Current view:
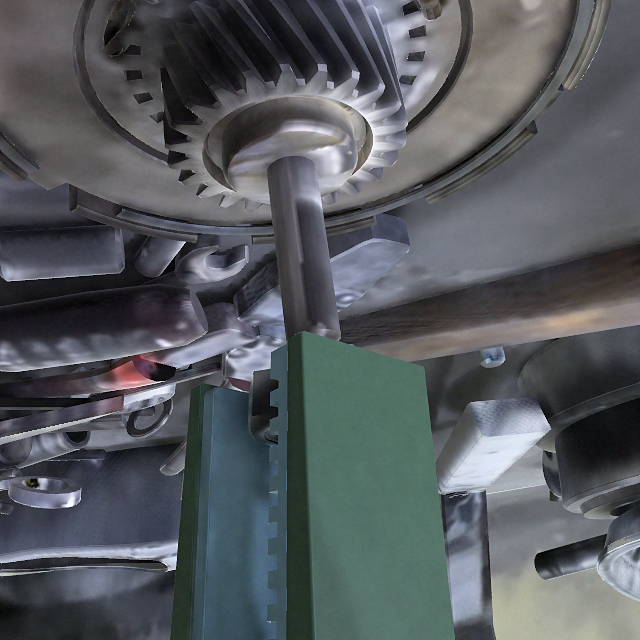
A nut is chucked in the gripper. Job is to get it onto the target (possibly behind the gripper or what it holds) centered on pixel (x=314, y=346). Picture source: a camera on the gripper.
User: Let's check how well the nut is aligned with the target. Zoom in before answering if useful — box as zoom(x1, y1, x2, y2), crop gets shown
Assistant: zoom(230, 310, 400, 480)
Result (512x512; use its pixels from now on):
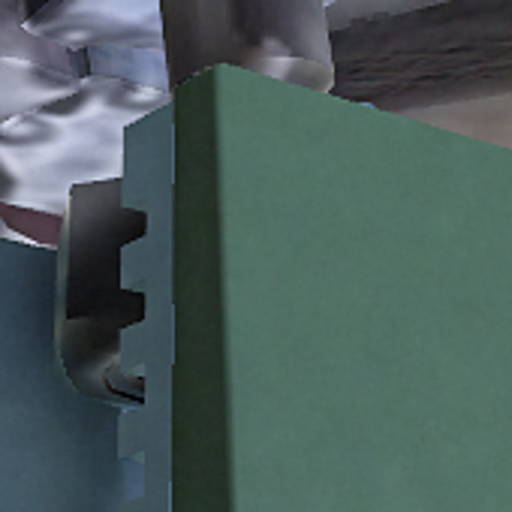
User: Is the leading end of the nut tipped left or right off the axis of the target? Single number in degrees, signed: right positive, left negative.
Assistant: 7
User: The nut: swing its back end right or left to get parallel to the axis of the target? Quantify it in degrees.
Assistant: right, 7°
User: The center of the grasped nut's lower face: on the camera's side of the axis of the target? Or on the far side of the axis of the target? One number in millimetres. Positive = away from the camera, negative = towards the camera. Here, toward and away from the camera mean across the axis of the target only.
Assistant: -2
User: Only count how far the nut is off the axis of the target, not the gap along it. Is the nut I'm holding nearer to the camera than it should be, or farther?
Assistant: It's nearer than it should be.
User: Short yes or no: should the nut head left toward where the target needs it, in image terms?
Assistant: No
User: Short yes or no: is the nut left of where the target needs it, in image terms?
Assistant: Yes
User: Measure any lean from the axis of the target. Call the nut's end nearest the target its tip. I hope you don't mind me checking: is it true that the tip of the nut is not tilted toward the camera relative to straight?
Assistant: Yes
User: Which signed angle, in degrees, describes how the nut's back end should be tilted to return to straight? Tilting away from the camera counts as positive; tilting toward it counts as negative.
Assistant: +2°
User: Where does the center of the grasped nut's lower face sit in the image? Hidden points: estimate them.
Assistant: (222, 224)
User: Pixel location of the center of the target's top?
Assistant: (253, 108)
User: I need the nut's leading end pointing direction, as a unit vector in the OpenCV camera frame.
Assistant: [0.00, -0.91, 0.42]
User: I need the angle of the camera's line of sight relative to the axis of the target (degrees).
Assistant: 69°
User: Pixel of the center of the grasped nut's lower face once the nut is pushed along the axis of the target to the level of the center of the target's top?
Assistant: (207, 103)
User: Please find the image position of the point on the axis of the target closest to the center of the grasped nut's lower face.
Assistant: (269, 228)
